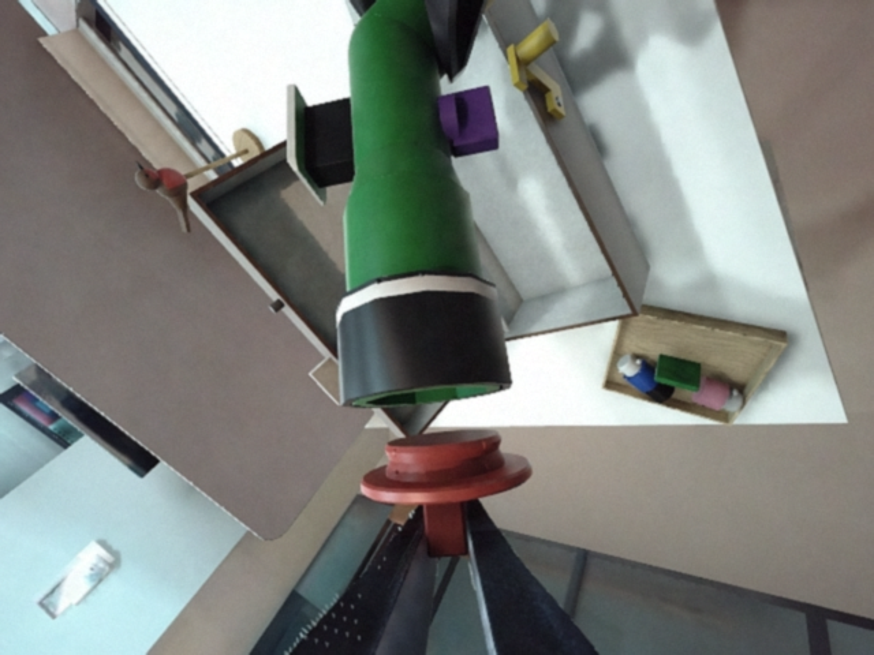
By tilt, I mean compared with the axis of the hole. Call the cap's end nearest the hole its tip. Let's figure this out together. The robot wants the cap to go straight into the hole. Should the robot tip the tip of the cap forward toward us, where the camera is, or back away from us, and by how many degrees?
Back away from us, 6.0 degrees.
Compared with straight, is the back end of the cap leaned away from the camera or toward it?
Away from the camera
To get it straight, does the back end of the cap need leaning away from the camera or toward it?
Toward the camera
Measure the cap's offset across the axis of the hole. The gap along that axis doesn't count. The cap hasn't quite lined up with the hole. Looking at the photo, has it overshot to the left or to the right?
It has overshot to the right.
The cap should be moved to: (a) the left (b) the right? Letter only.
a
